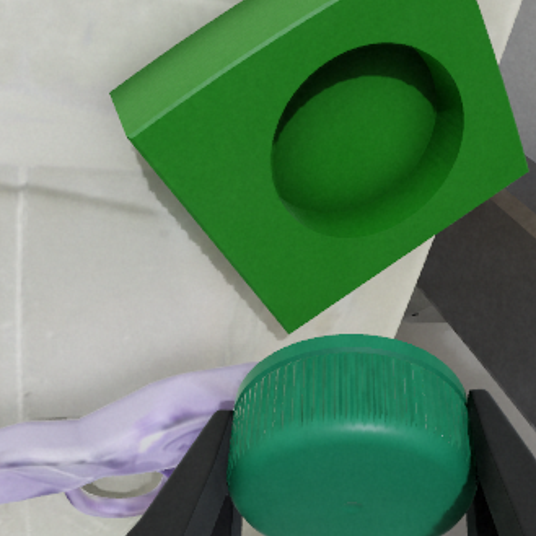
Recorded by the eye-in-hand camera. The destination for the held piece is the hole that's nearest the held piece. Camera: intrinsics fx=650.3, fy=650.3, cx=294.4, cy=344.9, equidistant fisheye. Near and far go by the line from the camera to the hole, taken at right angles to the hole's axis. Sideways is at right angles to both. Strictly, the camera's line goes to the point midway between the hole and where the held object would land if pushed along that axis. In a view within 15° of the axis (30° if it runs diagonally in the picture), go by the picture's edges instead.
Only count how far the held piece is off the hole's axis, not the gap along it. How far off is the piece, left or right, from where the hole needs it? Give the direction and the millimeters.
36 mm left

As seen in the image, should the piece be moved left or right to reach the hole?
Right

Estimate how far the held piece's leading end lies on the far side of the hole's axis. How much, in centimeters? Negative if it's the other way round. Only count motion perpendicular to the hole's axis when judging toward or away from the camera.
1.4

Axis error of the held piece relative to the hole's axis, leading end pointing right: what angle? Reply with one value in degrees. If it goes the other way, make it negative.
21

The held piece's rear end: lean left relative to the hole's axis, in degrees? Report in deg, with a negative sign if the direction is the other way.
21
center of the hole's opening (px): (373, 146)
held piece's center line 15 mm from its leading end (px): (350, 487)
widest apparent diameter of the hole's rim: 213 px
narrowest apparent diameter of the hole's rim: 172 px
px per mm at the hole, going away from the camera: 3.8
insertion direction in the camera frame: [-0.36, -0.64, 0.68]
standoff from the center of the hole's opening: 4.1 cm
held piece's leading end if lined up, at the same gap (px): (486, 251)
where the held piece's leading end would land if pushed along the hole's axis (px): (274, 288)
